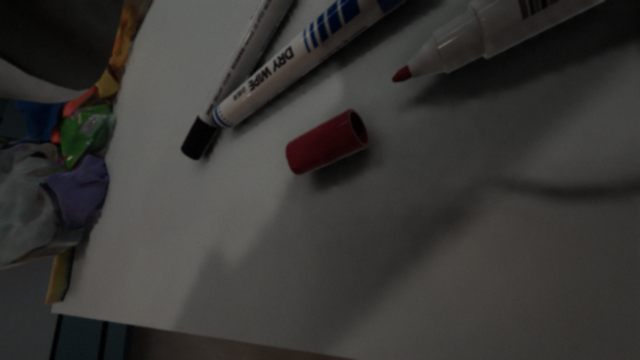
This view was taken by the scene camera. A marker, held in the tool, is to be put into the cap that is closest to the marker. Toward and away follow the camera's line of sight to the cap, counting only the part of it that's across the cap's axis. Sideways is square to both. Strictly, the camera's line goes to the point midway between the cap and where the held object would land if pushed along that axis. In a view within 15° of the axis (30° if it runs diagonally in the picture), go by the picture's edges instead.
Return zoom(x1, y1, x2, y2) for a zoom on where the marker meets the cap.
zoom(300, 0, 500, 200)
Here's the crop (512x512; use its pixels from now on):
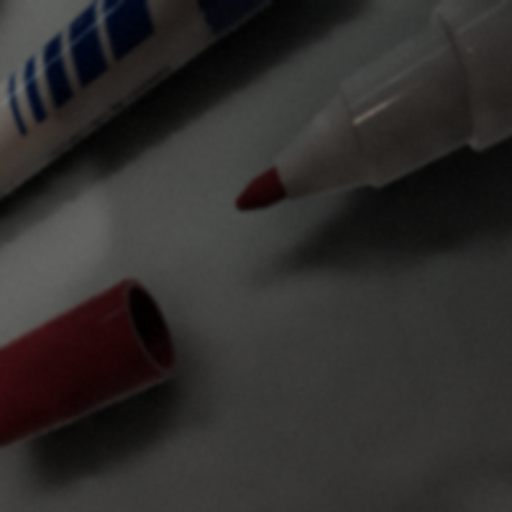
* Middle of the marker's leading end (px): [236, 206]
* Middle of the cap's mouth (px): [151, 327]
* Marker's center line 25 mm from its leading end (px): [472, 73]
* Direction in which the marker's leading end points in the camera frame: [-0.76, 0.27, 0.58]
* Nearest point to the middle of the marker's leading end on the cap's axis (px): [258, 275]
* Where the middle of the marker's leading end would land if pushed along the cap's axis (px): [134, 264]
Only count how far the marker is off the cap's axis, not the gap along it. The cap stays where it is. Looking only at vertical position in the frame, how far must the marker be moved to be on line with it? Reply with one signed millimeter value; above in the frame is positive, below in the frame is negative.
-9 mm
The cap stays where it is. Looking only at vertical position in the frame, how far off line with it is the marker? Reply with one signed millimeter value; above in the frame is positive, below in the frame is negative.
+9 mm
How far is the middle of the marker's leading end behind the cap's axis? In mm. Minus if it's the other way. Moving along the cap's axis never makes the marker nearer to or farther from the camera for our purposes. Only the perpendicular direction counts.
5
